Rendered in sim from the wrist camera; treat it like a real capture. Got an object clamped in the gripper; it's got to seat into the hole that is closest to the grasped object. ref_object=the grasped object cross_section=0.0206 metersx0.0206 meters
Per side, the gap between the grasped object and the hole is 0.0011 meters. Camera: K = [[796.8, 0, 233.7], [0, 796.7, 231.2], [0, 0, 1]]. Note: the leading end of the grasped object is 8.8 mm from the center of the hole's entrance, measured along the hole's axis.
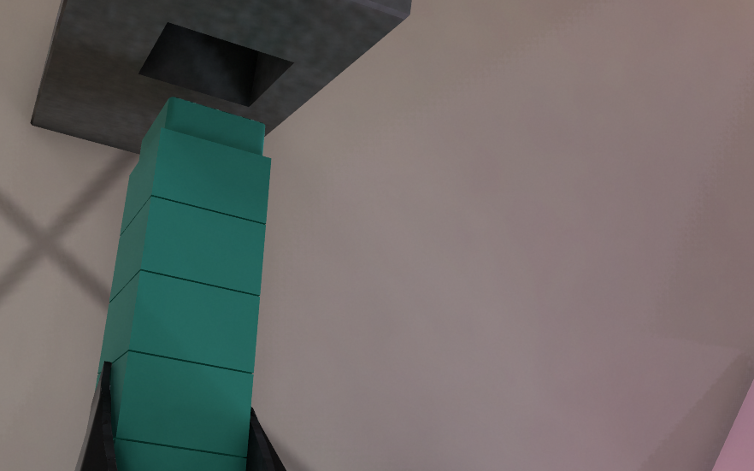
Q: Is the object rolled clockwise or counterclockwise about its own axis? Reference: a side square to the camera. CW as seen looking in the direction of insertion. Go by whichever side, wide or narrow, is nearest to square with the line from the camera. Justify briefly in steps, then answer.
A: Across its leading end, its midline runs from [154, 118] to [247, 144]
Square to the camera, that would run from [152, 125] to [250, 138]
So it's rolled about 16° clockwise
So: Clockwise
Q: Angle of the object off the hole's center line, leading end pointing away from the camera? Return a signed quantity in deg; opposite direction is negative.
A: +9
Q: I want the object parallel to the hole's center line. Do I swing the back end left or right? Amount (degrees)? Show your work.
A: Leading end at [202, 131]
50 mm back along its center line: [169, 395]
If it were straight, that would be at [151, 398]
The difference has a component of 16.3 px right
At about 5.95 px/mm, that's 16.3 / 5.95 = 2.7 mm
Its back end leans asin(2.7 / 50) = 3° that way, so its leading end points left
So: 3° left
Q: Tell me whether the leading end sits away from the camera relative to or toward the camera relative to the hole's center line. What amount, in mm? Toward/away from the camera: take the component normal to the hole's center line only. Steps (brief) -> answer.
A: Leading end at [202, 131], hole at [212, 68]
Gap along the axis ≈ 8.8 mm
Pushed straight in, it lands at [209, 89]
Its miss has a component of 21.2 px away from the camera
Scale that way ≈ 2.31 px/mm
Offset = 21.2 / 2.31 = 9.2 mm
So: 9.2 mm away
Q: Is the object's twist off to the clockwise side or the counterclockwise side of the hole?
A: clockwise
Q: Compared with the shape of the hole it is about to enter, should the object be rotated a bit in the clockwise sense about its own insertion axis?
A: No
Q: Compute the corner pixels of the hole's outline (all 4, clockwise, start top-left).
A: [167, 22], [294, 62], [249, 107], [138, 74]
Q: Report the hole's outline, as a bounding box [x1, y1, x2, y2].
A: [138, 22, 294, 107]
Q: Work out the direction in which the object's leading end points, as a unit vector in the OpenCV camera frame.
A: [0.09, -0.91, 0.39]
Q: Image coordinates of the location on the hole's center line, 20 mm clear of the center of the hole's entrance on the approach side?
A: [192, 172]
